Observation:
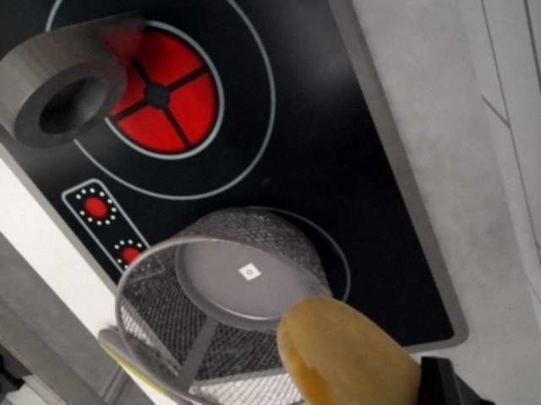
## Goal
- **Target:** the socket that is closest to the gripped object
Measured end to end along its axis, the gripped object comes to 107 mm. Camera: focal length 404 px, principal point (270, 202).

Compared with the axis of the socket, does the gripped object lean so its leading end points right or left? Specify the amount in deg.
left, 5°
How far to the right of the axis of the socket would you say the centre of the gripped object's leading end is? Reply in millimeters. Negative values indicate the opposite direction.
+8.8
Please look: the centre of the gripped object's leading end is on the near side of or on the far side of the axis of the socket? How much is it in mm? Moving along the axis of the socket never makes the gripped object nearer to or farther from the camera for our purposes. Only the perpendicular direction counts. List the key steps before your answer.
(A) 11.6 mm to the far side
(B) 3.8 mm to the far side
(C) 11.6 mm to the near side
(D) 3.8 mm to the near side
Leading end at (289, 310), socket at (75, 106)
Gap along the axis ≈ 105.7 mm
Pushed straight in, it lands at (83, 78)
Its miss has a component of 17.9 px to the near side
Scale that way ≈ 1.54 px/mm
Offset = 17.9 / 1.54 = 11.6 mm
Final answer: C
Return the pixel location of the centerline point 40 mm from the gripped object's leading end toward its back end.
(375, 392)
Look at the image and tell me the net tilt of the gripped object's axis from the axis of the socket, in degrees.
5°
